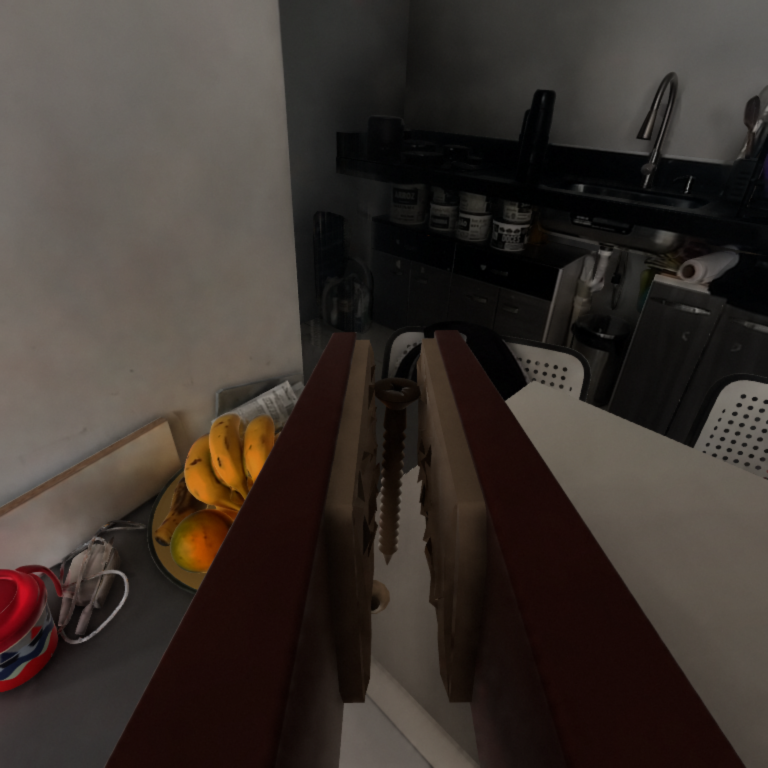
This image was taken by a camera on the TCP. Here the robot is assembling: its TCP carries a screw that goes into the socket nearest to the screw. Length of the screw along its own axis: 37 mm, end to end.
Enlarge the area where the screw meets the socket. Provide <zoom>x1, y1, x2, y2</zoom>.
<zoom>260, 390, 520, 650</zoom>
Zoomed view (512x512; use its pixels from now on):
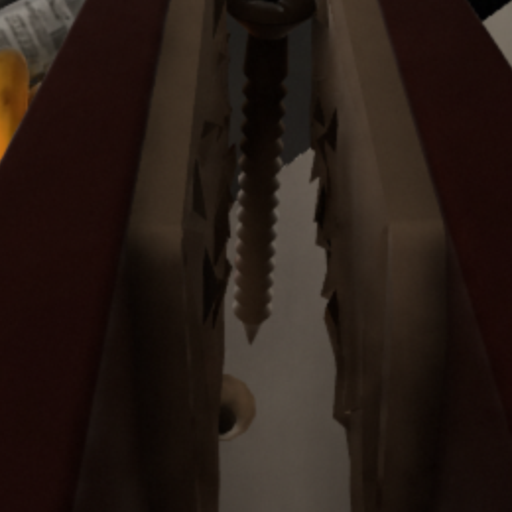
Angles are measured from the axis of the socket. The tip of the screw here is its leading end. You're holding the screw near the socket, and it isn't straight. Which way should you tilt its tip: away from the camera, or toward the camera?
away
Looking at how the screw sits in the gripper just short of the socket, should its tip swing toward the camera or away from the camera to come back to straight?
Its tip should swing 5° away from the camera.
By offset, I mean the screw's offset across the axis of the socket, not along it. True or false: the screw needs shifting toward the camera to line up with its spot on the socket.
False
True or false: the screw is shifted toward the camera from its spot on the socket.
True
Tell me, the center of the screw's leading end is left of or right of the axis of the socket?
right
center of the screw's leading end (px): (250, 346)
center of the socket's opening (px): (219, 406)
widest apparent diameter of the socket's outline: 62 px
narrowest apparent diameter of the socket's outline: 57 px
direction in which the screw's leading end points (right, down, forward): [-0.04, 0.89, 0.46]
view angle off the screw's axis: 42 degrees
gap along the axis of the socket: 14.9 mm
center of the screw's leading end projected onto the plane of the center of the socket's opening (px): (244, 440)
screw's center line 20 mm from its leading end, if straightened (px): (260, 188)
